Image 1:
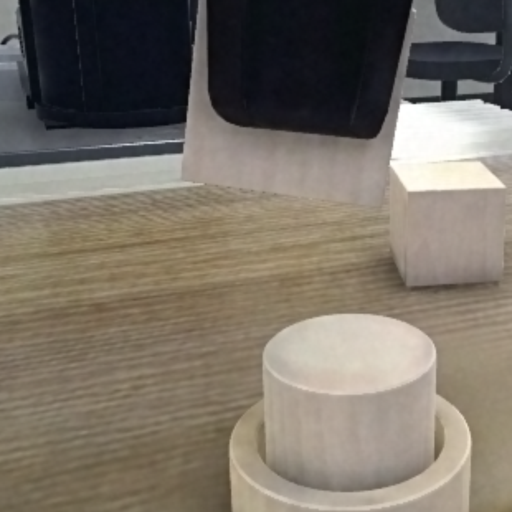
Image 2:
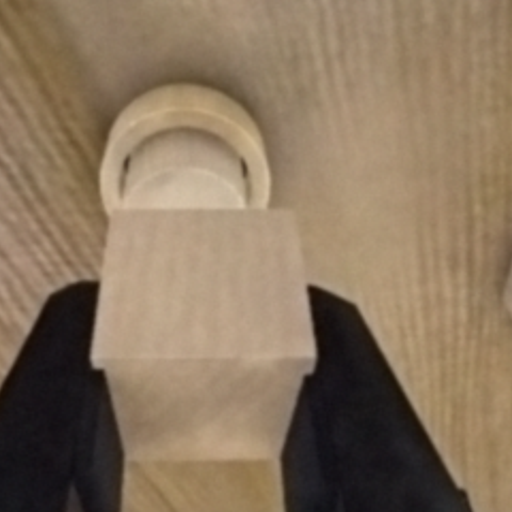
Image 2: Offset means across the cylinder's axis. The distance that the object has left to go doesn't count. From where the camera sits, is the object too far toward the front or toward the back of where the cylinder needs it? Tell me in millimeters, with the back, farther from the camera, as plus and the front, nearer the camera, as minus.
-10 mm
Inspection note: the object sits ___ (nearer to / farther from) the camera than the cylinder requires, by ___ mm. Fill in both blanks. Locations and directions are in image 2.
Nearer to, 10 mm
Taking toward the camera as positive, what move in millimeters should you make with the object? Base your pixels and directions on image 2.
-10 mm
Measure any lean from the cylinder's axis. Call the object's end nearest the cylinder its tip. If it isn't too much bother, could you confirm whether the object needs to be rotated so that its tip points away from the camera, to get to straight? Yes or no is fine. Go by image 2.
Yes
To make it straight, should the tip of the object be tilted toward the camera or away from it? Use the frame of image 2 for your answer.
The tip should be tilted 9° away from the camera.
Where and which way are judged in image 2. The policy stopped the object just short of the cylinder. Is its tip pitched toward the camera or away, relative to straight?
Its tip is pitched toward the camera.
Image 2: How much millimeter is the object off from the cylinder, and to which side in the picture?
4 mm to the right
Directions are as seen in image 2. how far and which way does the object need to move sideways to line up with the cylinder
4 mm left
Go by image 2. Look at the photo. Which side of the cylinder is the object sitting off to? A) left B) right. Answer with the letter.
B
